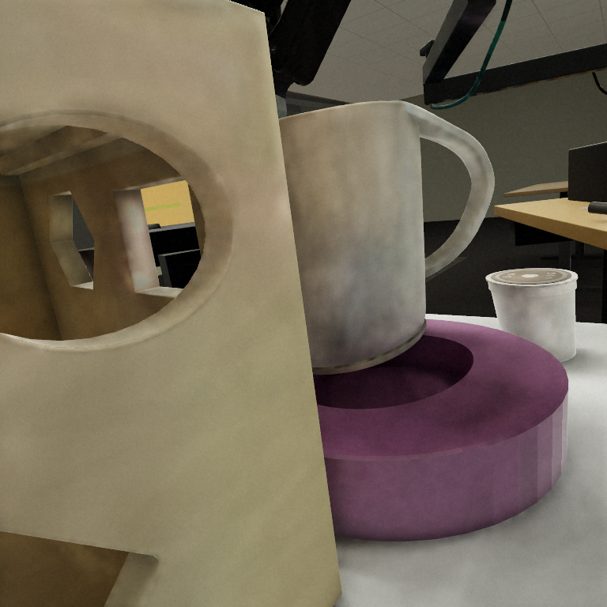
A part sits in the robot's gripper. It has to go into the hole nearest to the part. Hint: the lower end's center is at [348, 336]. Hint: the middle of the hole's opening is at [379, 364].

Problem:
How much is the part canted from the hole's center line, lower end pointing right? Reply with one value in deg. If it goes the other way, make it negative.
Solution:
2
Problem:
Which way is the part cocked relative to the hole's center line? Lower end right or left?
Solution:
Right
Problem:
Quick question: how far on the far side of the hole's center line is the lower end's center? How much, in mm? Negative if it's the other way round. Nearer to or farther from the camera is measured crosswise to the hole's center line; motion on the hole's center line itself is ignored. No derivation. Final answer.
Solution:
27.0
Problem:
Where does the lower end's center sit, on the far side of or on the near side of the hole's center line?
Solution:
Far side
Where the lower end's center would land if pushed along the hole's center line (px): [349, 346]
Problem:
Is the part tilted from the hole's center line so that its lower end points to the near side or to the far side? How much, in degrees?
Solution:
5 degrees to the far side
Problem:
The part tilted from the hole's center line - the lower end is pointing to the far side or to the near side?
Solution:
Far side
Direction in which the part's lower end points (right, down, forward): [0.16, 0.94, 0.31]
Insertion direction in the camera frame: [0.12, 0.97, 0.23]
